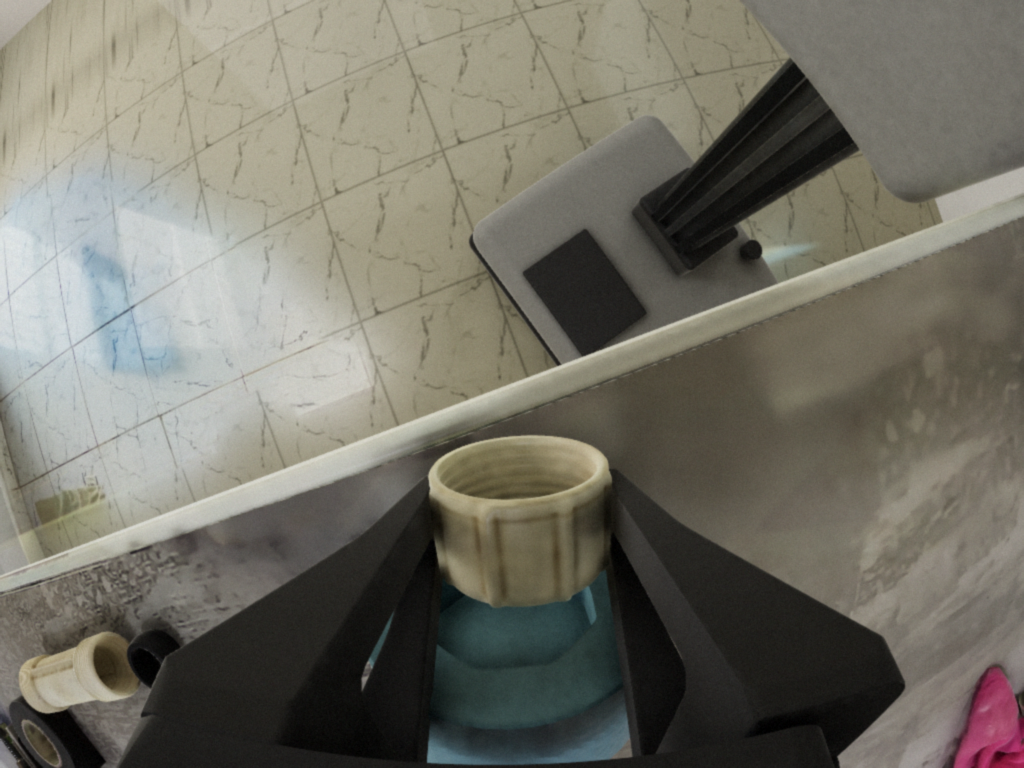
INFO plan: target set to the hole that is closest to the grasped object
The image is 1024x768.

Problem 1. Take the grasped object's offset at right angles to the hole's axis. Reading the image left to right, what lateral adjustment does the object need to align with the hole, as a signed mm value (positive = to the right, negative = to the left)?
-4.7 mm

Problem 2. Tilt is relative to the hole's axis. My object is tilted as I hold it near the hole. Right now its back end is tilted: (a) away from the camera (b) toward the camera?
a

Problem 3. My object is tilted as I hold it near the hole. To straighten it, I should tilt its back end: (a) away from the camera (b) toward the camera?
b

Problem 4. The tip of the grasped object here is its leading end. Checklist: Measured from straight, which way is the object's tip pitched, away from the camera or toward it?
The tip is pitched 7° toward the camera.

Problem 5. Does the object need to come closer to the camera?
No.

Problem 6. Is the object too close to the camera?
Yes.

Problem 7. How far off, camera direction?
0.8 mm too close to the camera.
